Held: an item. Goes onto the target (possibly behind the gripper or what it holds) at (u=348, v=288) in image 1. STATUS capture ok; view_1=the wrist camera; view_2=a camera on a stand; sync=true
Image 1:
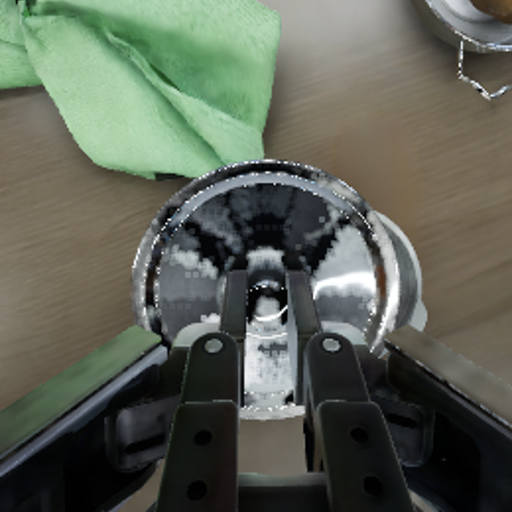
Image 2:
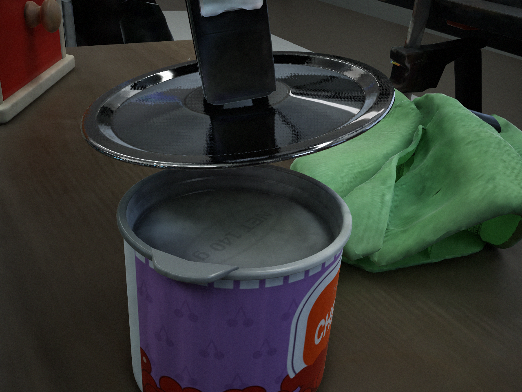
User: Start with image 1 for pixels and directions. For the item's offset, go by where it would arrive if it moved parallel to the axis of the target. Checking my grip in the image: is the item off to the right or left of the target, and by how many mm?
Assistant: Left, 30.7 mm
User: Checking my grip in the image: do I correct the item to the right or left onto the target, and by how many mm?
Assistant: Right, 30.7 mm
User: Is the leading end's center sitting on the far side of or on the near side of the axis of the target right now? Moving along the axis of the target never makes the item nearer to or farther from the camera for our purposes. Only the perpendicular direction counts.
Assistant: near side
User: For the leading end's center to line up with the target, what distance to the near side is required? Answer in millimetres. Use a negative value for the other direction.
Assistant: -16.6
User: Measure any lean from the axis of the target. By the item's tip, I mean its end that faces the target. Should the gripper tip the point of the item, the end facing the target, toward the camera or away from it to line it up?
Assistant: Away from it
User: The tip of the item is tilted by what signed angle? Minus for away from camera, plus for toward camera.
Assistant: +9°
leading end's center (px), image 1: (266, 290)
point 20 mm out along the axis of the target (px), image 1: (359, 306)
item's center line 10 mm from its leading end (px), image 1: (267, 304)
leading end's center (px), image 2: (237, 103)
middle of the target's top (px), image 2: (232, 208)
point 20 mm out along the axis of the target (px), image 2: (235, 141)
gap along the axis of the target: 19.4 mm
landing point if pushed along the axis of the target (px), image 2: (235, 158)
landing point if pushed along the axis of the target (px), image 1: (266, 274)
